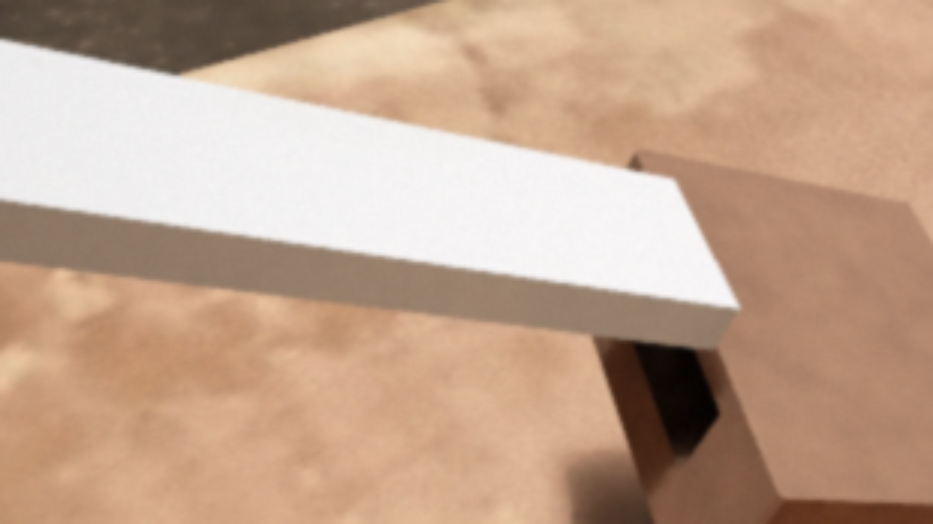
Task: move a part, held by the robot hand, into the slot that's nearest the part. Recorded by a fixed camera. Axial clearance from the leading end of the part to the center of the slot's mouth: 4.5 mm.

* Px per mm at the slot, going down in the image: 8.7
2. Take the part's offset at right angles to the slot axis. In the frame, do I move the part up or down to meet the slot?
down
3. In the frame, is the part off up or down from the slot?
up
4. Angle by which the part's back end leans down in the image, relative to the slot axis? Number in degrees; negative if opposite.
-0.7
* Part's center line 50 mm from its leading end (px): [203, 179]
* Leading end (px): [692, 261]
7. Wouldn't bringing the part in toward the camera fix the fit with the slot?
No
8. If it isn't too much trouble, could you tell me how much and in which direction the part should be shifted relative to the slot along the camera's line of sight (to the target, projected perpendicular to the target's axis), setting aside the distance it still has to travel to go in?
10.3 mm away from the camera
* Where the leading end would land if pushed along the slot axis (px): [727, 266]
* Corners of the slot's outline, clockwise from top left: [655, 251], [720, 414], [679, 471], [620, 309]
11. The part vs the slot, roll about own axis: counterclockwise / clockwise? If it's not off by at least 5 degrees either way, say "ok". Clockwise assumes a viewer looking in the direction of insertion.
ok
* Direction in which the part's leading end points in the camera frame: [0.84, 0.12, 0.53]
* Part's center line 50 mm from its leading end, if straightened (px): [200, 186]
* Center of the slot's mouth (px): [667, 357]
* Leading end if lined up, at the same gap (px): [633, 354]
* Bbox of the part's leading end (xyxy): [651, 179, 739, 350]
